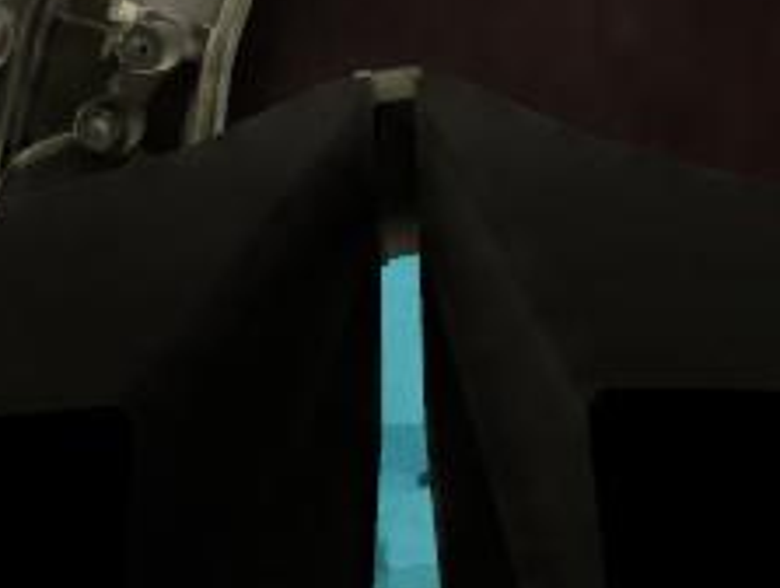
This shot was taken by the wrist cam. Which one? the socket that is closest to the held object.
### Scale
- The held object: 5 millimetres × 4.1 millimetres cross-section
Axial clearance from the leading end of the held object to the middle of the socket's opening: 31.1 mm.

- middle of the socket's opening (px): [411, 457]
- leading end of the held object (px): [398, 246]
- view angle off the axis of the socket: 32.2 degrees
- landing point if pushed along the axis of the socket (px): [411, 445]
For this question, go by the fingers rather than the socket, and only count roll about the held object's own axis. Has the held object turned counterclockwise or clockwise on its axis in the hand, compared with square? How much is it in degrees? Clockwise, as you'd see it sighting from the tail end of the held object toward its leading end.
counterclockwise, 12.3 degrees
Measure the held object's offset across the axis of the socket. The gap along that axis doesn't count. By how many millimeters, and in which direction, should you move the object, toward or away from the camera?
1.5 mm toward the camera
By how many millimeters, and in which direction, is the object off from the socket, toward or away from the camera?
1.5 mm away from the camera
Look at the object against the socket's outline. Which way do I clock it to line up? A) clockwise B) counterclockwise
A
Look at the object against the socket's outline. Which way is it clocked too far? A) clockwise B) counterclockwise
B
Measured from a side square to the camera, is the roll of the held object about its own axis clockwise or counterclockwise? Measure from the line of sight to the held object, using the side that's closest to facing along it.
counterclockwise
